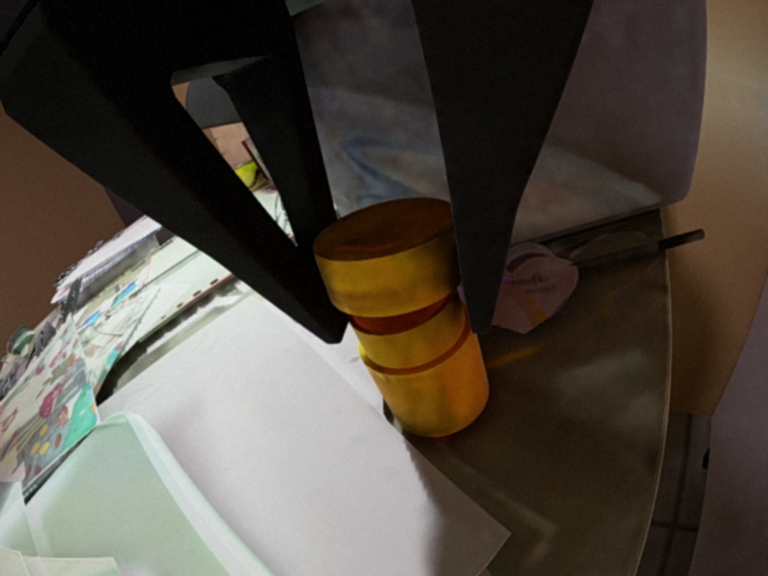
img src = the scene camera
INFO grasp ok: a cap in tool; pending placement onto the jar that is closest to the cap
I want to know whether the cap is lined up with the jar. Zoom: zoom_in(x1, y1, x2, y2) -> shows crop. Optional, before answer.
zoom_in(280, 170, 520, 410)
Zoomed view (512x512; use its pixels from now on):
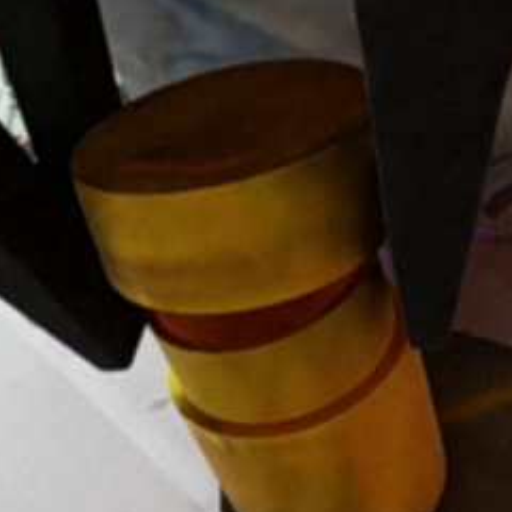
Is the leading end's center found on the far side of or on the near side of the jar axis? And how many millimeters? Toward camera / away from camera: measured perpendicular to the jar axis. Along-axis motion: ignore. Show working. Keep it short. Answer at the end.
Leading end at (250, 221), jar at (255, 267)
Gap along the axis ≈ 6.7 mm
Pushed straight on, it lands at (272, 276)
Its miss has a component of 14.1 px to the near side
Scale that way ≈ 5.62 px/mm
Offset = 14.1 / 5.62 = 2.5 mm
Answer: Near side, 2.5 mm
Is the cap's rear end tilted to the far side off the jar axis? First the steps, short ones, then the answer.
Leading end at (250, 221)
10 mm back along its center line: (224, 124)
If it were straight, that would be at (213, 129)
The difference has a component of 1.6 px to the far side
At about 4.44 px/mm, that's 1.6 / 4.44 = 0.4 mm
Its rear end leans asin(0.4 / 10) = 2° that way, so its leading end points to the near side
Answer: Yes
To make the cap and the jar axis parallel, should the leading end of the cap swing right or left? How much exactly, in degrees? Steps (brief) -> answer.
Leading end at (250, 221)
10 mm back along its center line: (224, 124)
If it were straight, that would be at (213, 129)
The difference has a component of 12.3 px right
At about 11.4 px/mm, that's 12.3 / 11.4 = 1.1 mm
Its rear end leans asin(1.1 / 10) = 6° that way, so its leading end points left
Answer: Right, 6 degrees
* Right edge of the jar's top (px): (368, 222)
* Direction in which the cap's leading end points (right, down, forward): [0.24, 0.84, 0.49]
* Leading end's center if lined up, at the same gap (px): (233, 214)
